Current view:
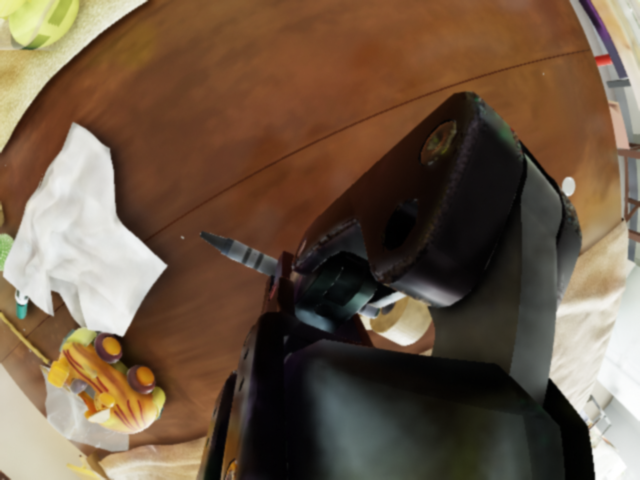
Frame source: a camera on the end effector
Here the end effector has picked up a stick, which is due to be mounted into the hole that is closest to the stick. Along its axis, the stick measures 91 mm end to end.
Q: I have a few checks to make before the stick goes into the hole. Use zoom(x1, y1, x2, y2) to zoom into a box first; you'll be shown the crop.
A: zoom(330, 270, 430, 370)
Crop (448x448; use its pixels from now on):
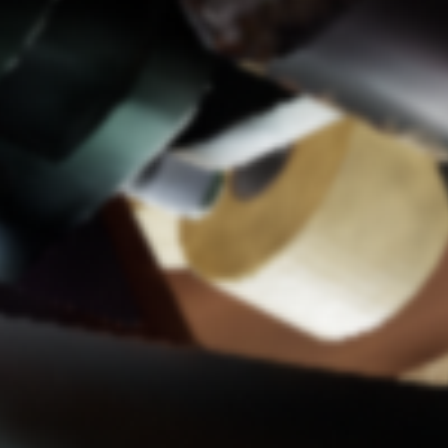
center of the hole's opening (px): (262, 157)
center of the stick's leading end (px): (207, 189)
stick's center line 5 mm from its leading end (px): (171, 174)
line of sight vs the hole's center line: 59 deg
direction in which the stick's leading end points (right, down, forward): [0.87, 0.43, 0.24]
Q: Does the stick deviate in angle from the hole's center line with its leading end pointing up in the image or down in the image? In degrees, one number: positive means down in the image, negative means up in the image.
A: -6
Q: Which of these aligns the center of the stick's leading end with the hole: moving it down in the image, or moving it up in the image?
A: up
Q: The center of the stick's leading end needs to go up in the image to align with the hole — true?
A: yes
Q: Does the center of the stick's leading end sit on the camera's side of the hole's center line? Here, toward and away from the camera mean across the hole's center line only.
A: yes
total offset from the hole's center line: 12 mm
